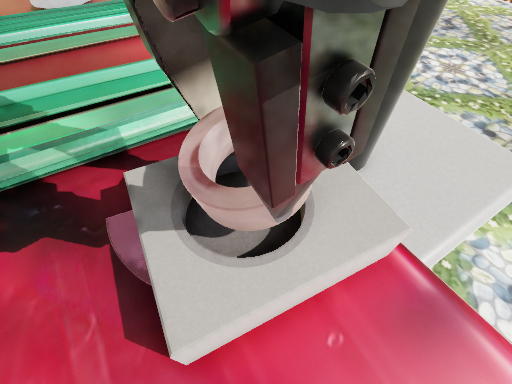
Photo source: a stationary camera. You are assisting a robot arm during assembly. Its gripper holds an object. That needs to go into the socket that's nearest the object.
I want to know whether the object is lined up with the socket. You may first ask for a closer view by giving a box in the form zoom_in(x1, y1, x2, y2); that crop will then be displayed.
zoom_in(120, 80, 410, 370)
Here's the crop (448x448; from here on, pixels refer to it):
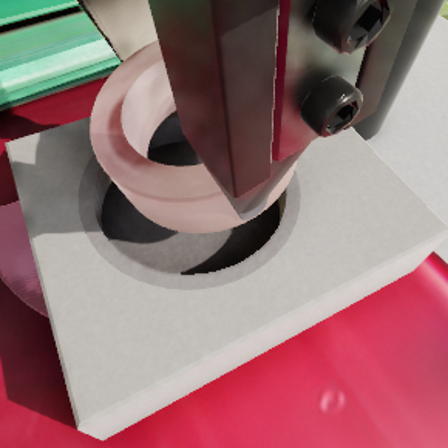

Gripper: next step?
Swing the object's top 11.3° right and 8.6° farther from the camera, pivoting on its bottom. Shift the object 3.7 mm left and 5.2 mm closer to the camera. Then push it straight in.
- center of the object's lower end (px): [205, 148]
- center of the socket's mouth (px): [190, 183]
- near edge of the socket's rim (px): [189, 274]
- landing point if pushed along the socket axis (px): [205, 166]
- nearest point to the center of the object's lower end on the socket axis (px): [189, 165]
